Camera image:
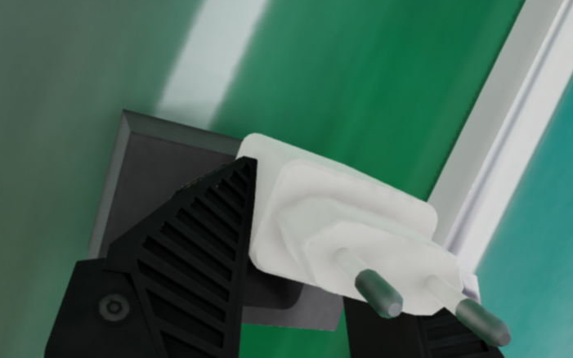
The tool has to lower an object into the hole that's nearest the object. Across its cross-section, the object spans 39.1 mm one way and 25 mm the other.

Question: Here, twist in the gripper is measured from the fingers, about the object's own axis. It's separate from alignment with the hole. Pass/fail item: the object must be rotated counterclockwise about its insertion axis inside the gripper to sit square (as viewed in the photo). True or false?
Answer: False

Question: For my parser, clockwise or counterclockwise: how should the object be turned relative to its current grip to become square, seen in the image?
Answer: clockwise

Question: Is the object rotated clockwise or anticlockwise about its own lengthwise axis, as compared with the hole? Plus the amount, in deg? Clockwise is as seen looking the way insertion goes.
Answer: 4° clockwise

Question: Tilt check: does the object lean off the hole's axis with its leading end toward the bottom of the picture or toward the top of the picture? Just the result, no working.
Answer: Down

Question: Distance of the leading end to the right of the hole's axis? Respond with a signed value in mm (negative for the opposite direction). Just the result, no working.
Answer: 11

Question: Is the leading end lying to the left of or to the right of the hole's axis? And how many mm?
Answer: 11 mm right

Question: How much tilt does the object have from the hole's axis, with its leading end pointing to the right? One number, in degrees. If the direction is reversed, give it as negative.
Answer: 7

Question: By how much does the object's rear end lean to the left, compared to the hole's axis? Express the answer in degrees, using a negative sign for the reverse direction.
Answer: 7

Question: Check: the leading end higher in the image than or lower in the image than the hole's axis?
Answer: Higher

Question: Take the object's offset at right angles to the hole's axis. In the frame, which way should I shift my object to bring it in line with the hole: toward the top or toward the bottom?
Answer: bottom

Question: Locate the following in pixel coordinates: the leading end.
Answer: (289, 185)

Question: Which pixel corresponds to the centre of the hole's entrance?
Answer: (251, 264)

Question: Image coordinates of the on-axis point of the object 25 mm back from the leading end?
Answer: (312, 205)

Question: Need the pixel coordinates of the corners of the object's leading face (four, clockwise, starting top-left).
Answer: (246, 128), (355, 168), (328, 237), (218, 203)

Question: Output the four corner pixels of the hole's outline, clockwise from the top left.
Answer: (200, 211), (320, 233), (295, 310), (175, 299)

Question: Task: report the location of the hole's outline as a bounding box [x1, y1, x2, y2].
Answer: [175, 211, 320, 310]

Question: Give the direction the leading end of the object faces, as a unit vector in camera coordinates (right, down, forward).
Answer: [-0.24, -0.16, 0.96]

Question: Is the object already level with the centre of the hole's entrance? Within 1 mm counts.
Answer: No

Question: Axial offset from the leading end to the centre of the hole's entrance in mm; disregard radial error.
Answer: 8 mm

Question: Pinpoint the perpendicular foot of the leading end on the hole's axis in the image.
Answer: (258, 275)

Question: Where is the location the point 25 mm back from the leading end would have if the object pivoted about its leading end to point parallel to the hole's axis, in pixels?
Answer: (323, 210)

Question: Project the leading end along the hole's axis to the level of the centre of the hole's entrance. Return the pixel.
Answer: (280, 178)
